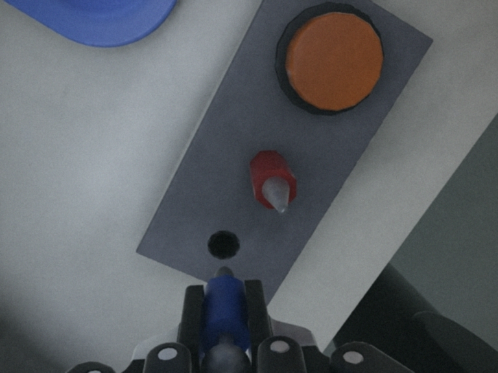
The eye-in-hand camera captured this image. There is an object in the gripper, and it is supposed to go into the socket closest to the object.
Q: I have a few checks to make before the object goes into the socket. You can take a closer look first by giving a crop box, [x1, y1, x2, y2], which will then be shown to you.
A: [170, 220, 270, 320]
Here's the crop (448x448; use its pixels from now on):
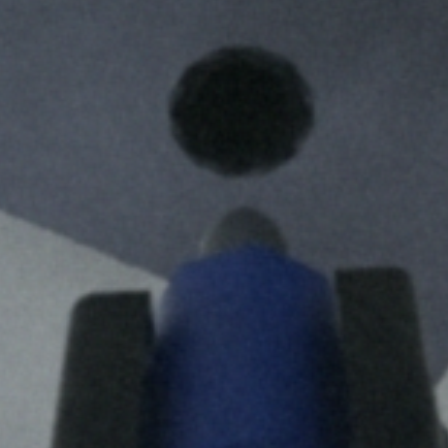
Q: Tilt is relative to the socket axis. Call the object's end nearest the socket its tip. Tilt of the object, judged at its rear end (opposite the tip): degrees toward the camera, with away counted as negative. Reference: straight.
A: 2°
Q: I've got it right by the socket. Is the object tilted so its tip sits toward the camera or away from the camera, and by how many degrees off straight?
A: Tip away from the camera, 2°
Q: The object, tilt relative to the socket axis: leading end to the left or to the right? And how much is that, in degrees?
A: 0°
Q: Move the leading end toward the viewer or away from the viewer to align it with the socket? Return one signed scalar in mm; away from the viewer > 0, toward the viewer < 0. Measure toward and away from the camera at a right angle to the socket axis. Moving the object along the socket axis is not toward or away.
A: -0.1
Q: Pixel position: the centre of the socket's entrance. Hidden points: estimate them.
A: [241, 112]
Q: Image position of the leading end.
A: [244, 230]
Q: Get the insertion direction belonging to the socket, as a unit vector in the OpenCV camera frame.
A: [-0.07, -0.33, 0.94]
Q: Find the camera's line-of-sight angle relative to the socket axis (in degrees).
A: 27
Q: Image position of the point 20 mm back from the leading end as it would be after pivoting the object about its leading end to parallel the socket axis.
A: [248, 352]
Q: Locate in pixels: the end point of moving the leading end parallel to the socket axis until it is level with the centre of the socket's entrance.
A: [241, 113]
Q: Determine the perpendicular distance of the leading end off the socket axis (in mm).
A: 0.1
